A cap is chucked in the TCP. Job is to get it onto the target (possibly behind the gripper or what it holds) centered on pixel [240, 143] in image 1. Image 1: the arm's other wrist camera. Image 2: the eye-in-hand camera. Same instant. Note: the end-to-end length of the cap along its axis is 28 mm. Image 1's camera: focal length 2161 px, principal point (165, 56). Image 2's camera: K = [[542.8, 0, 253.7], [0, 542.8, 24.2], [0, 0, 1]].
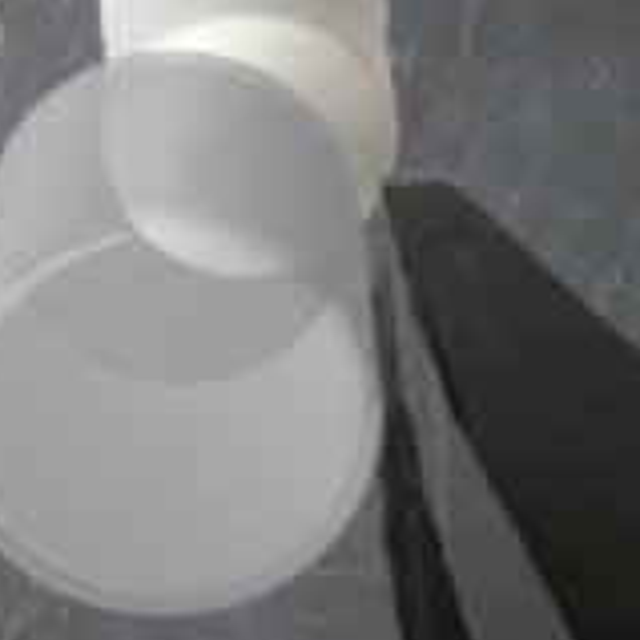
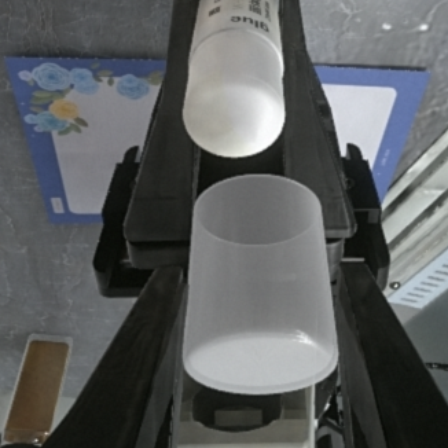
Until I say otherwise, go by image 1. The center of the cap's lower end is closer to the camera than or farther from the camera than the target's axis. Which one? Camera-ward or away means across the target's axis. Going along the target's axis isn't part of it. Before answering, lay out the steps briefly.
Image 1: leading end at (174, 226), target at (240, 143)
Image 2: leading end at (257, 212), target at (236, 137)
Let g be the gap along the axis, d the offset away from image 1's camera, and s the offset to the right in image 1
s ≈ -4.5 mm
In image 1 it looks 5.7 mm out along the axis: 0.38 g + 0.92 d + 0.03 s = 5.7
In image 2 it looks 14.7 mm out along the axis: 0.76 g - 0.64 d - 0.05 s = 14.7
Solving: g = 18.1 mm, d = -1.1 mm
So: closer
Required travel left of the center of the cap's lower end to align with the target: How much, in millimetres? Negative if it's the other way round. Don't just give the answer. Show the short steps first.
Leading end at (174, 226), target at (240, 143)
Gap along the axis ≈ 18.0 mm
Pushed straight on, it lands at (181, 126)
Its miss has a component of 59.2 px left
Scale that way ≈ 13.13 px/mm
Offset = 59.2 / 13.13 = 4.5 mm
So: -4.5
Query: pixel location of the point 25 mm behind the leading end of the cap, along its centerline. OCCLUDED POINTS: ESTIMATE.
(160, 407)
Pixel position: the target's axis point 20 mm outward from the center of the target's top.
(239, 257)
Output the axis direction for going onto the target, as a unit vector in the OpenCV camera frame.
[0.04, -0.35, 0.94]
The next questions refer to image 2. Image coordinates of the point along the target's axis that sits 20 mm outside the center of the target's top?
(235, 217)
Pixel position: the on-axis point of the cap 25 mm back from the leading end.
(260, 348)
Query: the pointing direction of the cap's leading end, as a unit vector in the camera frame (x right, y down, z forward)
[-0.01, -0.62, 0.78]
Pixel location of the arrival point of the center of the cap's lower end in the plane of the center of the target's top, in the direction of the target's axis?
(255, 142)
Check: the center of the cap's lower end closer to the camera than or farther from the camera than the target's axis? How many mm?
farther, 1.6 mm
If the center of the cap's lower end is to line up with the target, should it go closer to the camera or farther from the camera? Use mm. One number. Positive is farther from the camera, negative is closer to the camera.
-1.6
